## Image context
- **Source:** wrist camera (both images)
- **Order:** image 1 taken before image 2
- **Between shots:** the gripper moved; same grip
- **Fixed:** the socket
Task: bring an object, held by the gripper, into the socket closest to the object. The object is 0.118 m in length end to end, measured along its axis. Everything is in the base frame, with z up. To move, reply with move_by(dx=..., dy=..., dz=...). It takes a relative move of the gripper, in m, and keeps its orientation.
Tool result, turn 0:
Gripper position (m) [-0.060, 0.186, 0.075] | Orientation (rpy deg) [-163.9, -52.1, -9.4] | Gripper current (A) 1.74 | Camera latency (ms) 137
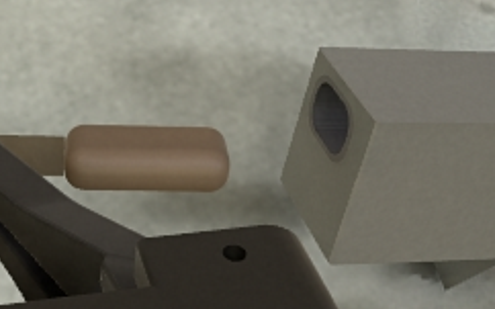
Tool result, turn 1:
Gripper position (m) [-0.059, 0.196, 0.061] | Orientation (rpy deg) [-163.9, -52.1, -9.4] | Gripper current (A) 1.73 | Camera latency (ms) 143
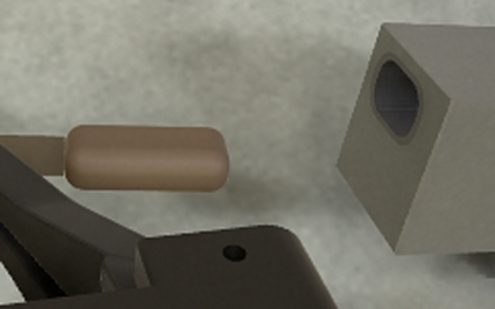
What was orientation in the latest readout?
[-163.9, -52.1, -9.4]

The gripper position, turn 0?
[-0.060, 0.186, 0.075]

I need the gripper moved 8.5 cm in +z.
move_by(dx=0.000, dy=0.000, dz=0.085)
